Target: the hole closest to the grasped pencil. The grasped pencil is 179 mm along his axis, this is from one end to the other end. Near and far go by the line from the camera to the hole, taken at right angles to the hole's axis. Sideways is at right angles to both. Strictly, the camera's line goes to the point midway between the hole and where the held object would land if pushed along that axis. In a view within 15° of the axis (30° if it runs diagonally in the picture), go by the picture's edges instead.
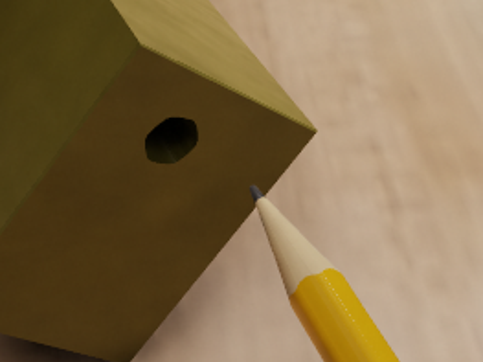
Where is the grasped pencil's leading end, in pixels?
(250, 185)

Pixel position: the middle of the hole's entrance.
(171, 140)

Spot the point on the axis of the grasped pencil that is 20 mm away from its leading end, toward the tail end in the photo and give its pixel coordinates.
(323, 301)

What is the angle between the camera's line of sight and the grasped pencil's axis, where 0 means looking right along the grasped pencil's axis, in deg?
55 degrees

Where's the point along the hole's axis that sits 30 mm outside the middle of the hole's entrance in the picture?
(256, 275)

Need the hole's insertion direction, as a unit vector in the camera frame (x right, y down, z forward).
[-0.35, -0.49, 0.80]

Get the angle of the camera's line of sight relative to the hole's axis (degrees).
44 degrees

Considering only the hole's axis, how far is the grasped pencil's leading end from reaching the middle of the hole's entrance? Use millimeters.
20.6 mm

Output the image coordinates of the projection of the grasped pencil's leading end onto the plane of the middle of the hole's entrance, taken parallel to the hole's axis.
(192, 101)

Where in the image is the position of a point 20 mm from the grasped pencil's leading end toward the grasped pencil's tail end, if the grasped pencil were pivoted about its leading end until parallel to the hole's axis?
(322, 288)

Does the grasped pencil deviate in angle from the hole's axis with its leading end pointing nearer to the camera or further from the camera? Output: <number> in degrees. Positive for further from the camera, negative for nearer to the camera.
-7

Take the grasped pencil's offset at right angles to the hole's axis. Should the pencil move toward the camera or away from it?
away

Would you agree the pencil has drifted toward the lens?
Yes
